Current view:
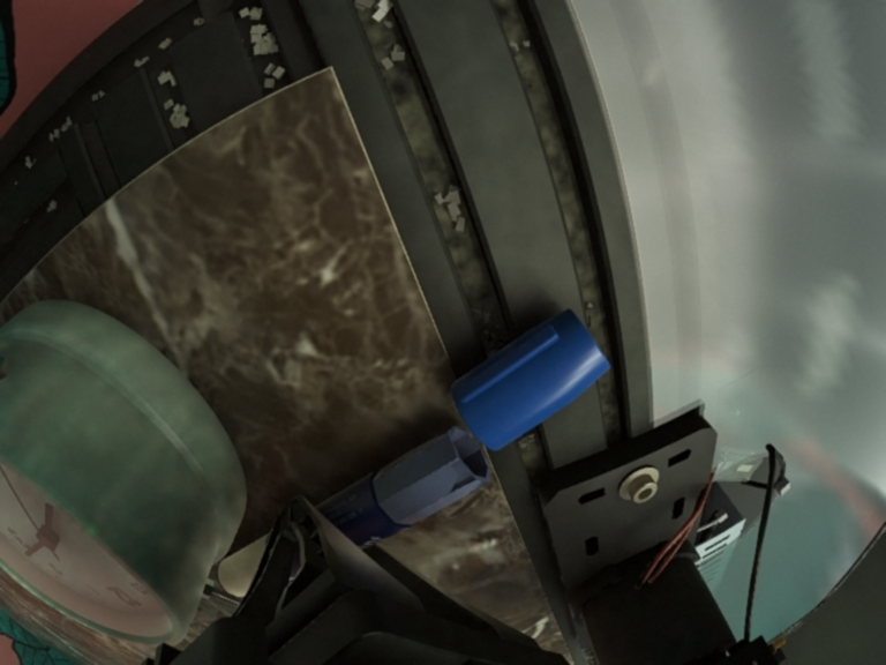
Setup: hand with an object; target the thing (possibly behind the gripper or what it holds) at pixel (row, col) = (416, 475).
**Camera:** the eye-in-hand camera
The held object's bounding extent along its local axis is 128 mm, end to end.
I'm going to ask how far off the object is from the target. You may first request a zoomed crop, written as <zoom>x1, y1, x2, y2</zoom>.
<zoom>290, 330, 580, 620</zoom>
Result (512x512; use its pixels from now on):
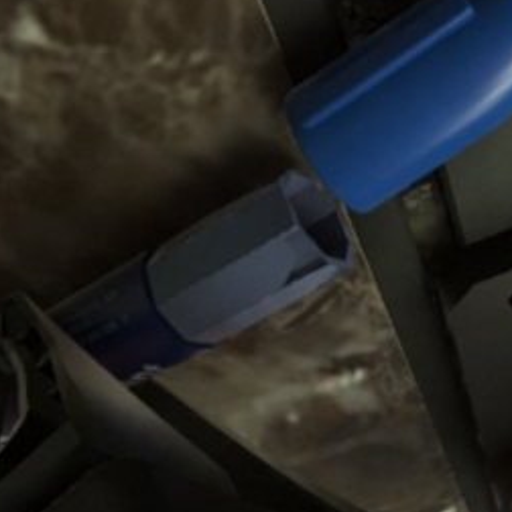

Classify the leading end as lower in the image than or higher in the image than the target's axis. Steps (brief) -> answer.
Leading end at [318, 216], target at [327, 152]
Gap along the axis ≈ 7.2 mm
Pushed straight in, it lands at [357, 192]
Its miss has a component of 49.4 px toward the bottom of the picture
Scale that way ≈ 6.81 px/mm
Offset = 49.4 / 6.81 = 7.3 mm
=> lower

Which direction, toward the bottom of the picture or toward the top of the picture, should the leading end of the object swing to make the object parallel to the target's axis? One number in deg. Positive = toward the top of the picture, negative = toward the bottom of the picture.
0
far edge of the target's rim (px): [343, 144]
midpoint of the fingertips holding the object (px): [55, 347]
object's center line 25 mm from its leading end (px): [196, 288]
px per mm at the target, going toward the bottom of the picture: 6.9
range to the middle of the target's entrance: 10.5 cm
